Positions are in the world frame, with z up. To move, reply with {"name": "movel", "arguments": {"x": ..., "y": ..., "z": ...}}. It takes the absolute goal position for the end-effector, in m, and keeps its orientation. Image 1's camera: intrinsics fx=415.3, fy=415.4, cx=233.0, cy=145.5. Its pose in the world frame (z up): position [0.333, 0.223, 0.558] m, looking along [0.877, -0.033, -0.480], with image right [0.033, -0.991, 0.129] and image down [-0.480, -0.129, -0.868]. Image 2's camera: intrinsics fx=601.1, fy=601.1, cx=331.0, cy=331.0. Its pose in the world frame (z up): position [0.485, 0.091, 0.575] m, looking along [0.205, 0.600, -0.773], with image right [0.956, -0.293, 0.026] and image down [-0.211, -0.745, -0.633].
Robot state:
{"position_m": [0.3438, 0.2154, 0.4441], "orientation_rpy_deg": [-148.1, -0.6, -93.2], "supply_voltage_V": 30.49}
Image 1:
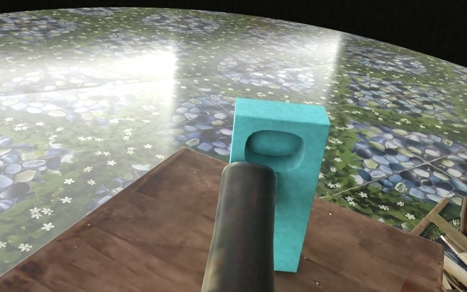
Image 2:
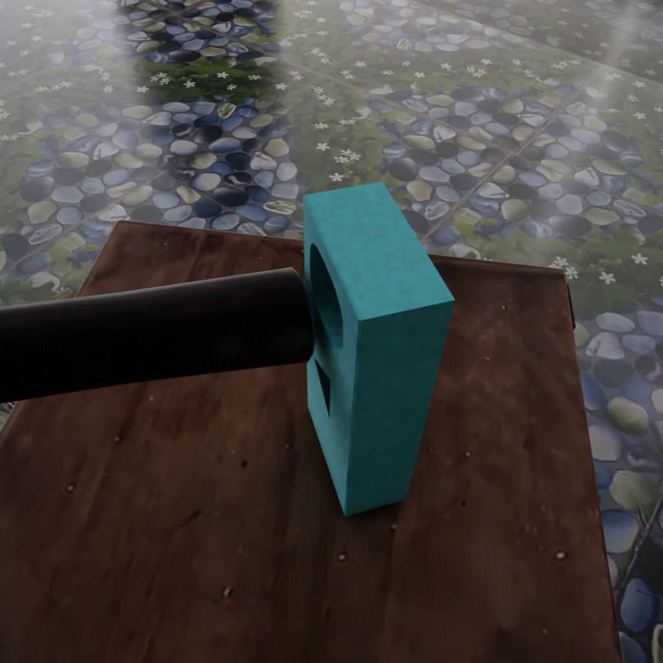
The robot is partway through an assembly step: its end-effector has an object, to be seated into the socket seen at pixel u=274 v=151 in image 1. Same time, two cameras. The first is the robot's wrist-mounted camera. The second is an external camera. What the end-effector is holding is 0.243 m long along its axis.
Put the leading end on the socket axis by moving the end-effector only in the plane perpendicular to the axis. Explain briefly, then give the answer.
Now at [0.3438, 0.2154, 0.4441]
Move by [0.0000, -0.0107, 0.0169]
x: 0.3438 + 0.0000 = 0.3438
y: 0.2154 - 0.0107 = 0.2047
z: 0.4441 + 0.0169 = 0.4610
Answer: {"name": "movel", "arguments": {"x": 0.3438, "y": 0.2047, "z": 0.4610}}
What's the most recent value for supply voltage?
30.49 V
